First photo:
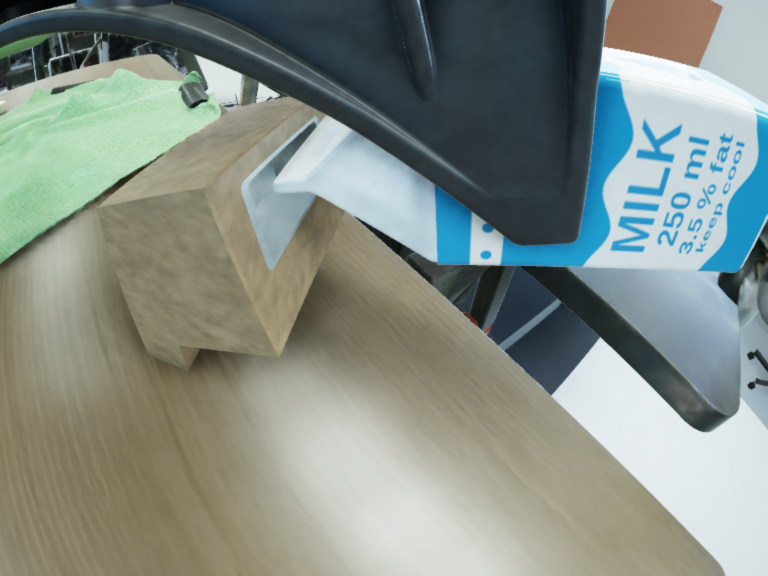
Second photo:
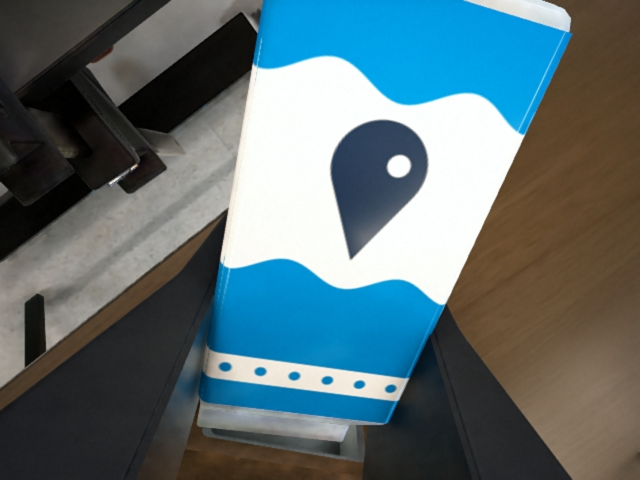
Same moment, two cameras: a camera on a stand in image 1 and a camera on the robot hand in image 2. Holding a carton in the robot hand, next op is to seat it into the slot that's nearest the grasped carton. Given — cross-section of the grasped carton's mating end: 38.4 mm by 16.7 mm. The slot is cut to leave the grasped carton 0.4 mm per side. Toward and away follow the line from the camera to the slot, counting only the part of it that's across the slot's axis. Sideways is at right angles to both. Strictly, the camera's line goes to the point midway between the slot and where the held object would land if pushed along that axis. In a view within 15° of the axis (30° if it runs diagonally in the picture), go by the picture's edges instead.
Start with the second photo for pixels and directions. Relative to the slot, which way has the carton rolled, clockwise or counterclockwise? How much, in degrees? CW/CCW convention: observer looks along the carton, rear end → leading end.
Counterclockwise, 4 degrees

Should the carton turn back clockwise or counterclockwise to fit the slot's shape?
clockwise

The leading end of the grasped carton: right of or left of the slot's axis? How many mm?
Left, 3 mm

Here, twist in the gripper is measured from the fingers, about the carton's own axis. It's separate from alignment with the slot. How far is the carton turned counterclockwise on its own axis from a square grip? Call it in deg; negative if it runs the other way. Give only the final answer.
+5

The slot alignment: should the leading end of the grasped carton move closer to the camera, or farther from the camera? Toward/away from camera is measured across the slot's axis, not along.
Farther

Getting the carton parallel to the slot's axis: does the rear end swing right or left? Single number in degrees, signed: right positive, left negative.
+1

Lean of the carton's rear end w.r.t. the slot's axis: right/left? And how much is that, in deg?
Left, 1 degree

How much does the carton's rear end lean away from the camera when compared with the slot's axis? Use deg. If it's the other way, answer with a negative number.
+1

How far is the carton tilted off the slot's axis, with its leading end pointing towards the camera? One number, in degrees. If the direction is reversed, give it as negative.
+1
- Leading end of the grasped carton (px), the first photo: (302, 147)
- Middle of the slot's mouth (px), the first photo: (295, 180)
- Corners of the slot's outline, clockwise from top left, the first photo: (245, 185), (314, 118), (327, 177), (273, 263)
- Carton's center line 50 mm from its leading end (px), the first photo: (528, 139)
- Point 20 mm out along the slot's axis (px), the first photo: (381, 174)
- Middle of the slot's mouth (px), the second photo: (288, 418)
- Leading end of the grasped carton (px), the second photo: (271, 432)
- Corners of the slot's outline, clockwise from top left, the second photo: (221, 382), (354, 405), (359, 458), (210, 435)
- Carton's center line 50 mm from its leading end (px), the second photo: (317, 272)
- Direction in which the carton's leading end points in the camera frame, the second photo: [-0.24, 0.85, 0.47]
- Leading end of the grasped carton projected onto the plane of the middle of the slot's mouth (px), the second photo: (270, 436)
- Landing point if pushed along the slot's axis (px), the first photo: (296, 147)
